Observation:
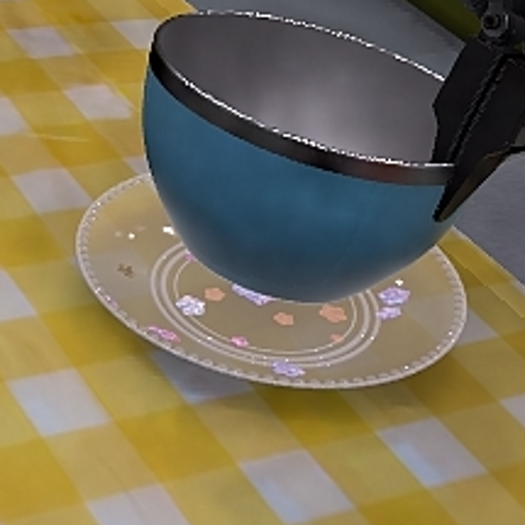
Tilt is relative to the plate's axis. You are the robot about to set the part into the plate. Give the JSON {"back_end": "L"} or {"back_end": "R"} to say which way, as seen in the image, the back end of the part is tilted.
{"back_end": "R"}
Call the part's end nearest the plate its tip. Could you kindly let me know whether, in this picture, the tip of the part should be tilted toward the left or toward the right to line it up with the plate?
The tip should be tilted toward the right.
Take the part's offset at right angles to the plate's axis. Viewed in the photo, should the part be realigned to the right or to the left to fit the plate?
Right
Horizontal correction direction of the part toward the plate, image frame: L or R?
R
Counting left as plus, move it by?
-2 mm
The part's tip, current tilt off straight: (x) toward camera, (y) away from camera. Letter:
x
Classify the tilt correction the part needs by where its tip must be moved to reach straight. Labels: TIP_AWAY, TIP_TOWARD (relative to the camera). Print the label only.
TIP_AWAY
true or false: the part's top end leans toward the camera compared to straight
false
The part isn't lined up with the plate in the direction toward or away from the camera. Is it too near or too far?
Too near
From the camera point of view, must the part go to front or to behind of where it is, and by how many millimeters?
To behind, 6 mm
